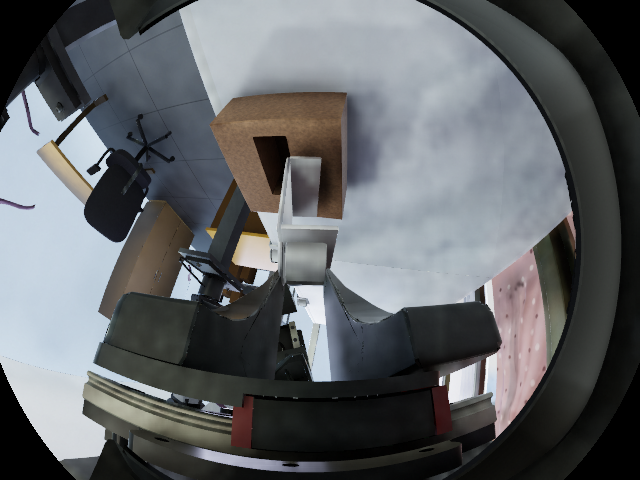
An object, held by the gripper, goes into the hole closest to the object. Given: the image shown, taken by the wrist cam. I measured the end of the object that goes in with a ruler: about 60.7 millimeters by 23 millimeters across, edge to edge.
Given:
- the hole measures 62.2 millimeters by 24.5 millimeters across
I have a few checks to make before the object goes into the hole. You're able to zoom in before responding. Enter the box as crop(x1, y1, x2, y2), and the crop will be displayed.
crop(170, 60, 420, 310)
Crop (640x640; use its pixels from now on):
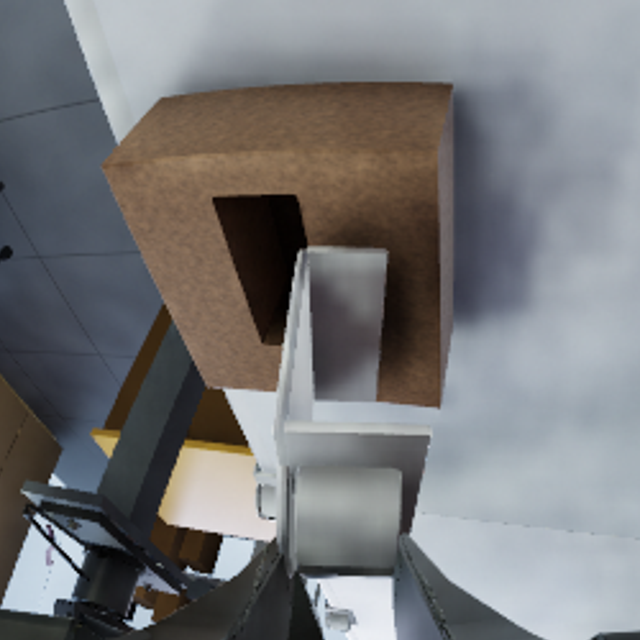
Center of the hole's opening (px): x=276, y=279
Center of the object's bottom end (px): x=341, y=329
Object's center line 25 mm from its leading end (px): x=338, y=394
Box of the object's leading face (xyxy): [298, 244, 387, 396]
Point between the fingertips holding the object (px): x=342, y=527
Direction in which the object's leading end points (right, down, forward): [-0.01, -0.83, 0.56]
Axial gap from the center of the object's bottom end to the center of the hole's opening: 8 mm
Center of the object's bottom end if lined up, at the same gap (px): x=268, y=299
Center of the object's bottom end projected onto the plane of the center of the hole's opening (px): x=347, y=309

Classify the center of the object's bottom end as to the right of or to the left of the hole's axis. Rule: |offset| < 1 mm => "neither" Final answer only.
Right

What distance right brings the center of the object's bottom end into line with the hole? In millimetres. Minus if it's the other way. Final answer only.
-23

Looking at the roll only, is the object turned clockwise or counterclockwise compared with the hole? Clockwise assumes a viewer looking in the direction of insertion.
Clockwise

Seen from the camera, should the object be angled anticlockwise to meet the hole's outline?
Yes

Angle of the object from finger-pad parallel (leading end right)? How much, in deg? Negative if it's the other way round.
0

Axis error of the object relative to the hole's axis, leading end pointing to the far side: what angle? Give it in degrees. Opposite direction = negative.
+8

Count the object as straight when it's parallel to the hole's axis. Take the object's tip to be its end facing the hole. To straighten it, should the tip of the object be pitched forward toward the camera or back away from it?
The tip should be pitched forward toward the camera.

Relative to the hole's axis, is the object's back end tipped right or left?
Right

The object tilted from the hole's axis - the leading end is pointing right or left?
Left

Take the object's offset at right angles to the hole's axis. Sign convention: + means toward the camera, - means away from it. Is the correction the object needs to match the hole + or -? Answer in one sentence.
The correction is +.
